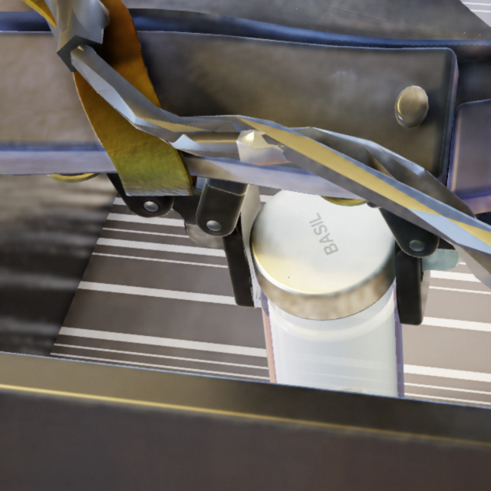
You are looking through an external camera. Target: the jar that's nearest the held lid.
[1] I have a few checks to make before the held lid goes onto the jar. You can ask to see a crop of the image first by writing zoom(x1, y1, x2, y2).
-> zoom(200, 160, 440, 400)
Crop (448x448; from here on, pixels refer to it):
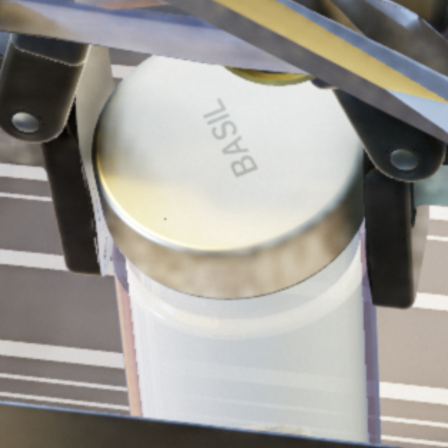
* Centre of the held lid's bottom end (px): [236, 187]
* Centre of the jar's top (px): [241, 234]
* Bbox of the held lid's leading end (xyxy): [102, 78, 372, 301]
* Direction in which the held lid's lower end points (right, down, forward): [0.14, 0.58, 0.80]
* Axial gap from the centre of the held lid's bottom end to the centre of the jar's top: 12.7 mm
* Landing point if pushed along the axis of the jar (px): [240, 242]
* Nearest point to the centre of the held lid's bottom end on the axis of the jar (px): [237, 179]
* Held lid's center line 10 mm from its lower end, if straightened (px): [233, 142]
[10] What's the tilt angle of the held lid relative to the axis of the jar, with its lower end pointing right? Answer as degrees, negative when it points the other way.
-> 3
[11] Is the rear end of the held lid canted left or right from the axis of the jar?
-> Left
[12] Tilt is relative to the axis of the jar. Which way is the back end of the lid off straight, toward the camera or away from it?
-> Toward the camera, by 11°.
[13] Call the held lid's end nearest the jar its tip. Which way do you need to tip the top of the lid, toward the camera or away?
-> away
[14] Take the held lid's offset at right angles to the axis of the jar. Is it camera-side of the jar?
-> Yes.
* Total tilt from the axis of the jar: 11 deg
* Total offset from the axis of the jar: 1.8 mm
